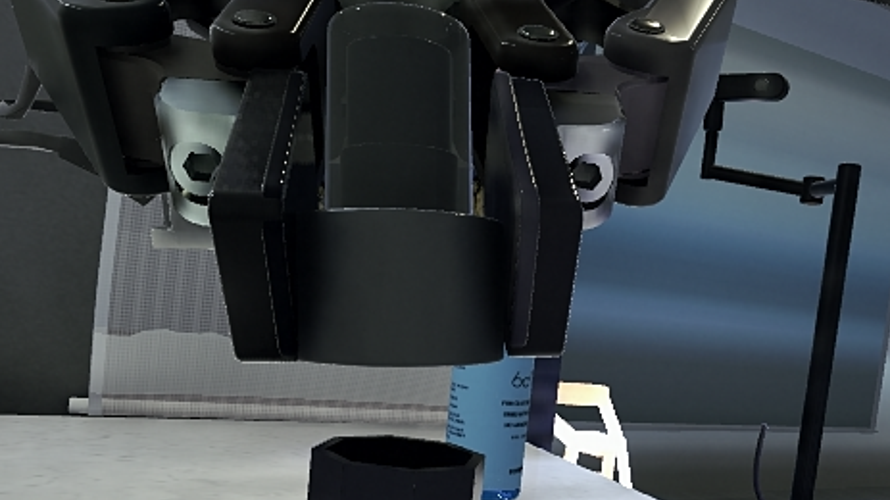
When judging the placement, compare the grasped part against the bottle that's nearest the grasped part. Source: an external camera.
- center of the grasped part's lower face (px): (399, 359)
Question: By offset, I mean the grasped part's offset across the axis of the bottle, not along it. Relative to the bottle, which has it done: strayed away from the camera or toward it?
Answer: away
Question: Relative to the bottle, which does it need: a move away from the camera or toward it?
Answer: toward
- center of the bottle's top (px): (400, 451)
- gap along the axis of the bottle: 11 mm
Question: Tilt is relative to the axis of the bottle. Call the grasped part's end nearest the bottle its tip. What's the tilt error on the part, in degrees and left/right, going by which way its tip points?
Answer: 5° right
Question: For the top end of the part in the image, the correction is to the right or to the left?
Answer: right
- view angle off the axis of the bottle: 78°
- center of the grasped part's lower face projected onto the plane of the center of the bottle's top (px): (392, 443)
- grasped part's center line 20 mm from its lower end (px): (400, 196)
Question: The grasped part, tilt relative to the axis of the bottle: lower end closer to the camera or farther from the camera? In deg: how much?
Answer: 1° closer
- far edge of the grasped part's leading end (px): (401, 353)
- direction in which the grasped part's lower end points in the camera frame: [-0.02, 1.00, 0.10]
